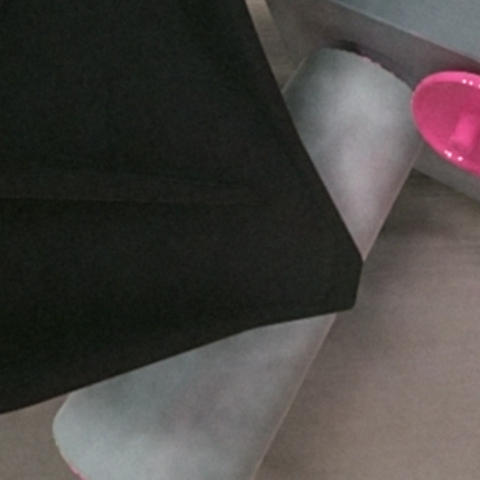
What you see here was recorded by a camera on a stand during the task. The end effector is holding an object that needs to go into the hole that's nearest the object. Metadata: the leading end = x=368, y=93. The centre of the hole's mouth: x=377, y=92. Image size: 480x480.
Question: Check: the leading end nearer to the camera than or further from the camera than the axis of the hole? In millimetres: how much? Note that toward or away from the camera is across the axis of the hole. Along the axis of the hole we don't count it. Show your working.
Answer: Leading end at x=368, y=93, hole at x=377, y=92
Gap along the axis ≈ 1.4 mm
Pushed straight in, it lands at x=371, y=90
Its miss has a component of 1.1 px further from the camera
Scale that way ≈ 1.35 px/mm
Offset = 1.1 / 1.35 = 0.8 mm
=> further, 0.8 mm
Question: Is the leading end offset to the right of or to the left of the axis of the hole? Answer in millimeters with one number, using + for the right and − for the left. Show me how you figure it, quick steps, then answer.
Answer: Leading end at x=368, y=93, hole at x=377, y=92
Gap along the axis ≈ 1.4 mm
Pushed straight in, it lands at x=371, y=90
Its miss has a component of 6.3 px to the left
Scale that way ≈ 3.32 px/mm
Offset = 6.3 / 3.32 = 1.9 mm
=> -1.9
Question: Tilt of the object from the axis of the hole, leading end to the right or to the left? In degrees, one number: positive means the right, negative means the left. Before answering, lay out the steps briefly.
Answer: Leading end at x=368, y=93
50 mm back along its center line: x=277, y=246
If it were straight, that would be at x=271, y=242
The difference has a component of 7.4 px to the right
At about 3.89 px/mm, that's 7.4 / 3.89 = 1.9 mm
Its back end leans asin(1.9 / 50) = 2° that way, so its leading end points to the left
=> -2
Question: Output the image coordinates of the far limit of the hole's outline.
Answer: x=362, y=114
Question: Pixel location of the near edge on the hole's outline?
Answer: x=397, y=62
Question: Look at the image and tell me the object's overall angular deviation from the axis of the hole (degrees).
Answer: 2°
